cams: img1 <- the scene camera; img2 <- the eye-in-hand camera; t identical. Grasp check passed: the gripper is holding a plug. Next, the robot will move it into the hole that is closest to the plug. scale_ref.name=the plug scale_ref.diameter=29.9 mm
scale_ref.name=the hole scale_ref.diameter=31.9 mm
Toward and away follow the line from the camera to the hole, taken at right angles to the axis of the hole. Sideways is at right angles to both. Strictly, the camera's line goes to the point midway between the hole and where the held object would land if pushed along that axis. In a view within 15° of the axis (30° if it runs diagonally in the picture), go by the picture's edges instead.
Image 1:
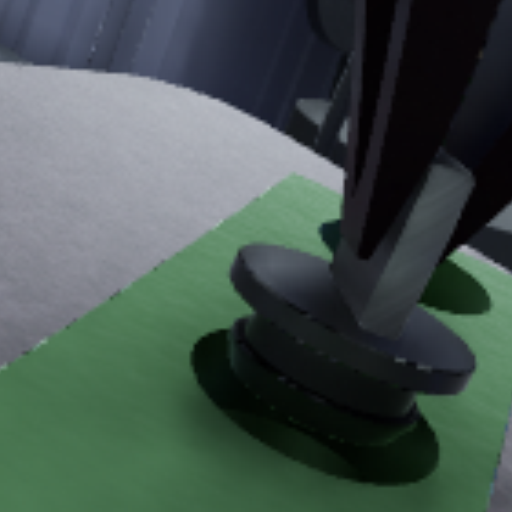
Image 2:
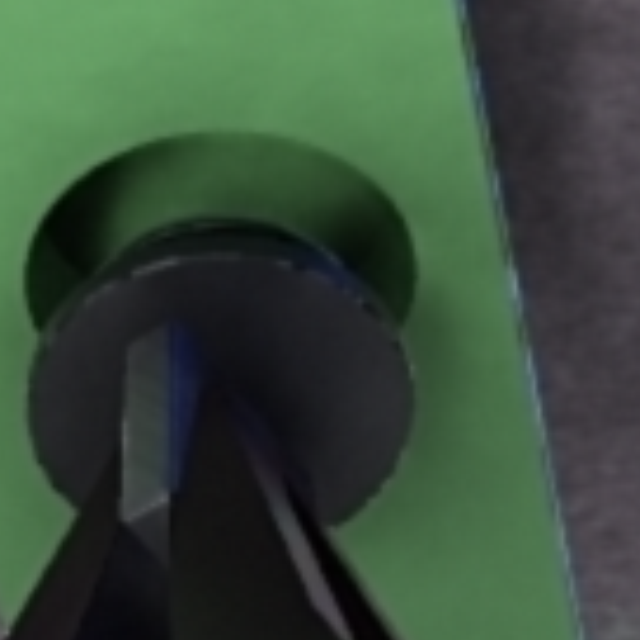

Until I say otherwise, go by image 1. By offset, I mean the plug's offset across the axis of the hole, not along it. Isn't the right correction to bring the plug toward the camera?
No
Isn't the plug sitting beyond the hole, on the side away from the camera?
No
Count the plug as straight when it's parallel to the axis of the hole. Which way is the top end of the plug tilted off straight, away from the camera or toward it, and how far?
Away from the camera, 6 degrees
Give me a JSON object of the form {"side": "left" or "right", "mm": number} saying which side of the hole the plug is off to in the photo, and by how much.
{"side": "left", "mm": 0.8}
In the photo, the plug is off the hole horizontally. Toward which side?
The left side
